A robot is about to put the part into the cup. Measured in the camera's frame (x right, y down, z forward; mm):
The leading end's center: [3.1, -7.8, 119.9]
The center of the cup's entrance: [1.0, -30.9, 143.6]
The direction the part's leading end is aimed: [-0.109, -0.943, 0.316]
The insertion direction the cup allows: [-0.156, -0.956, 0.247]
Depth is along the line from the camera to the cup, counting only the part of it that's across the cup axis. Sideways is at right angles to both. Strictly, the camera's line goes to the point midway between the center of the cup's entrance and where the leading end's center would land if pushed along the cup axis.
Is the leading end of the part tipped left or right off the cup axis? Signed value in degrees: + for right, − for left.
2
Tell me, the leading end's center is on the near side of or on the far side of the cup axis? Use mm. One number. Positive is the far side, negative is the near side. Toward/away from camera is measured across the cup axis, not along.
-17.3
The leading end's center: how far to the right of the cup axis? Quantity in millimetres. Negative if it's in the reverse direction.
-1.0
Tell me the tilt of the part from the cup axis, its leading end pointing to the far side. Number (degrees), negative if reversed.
4
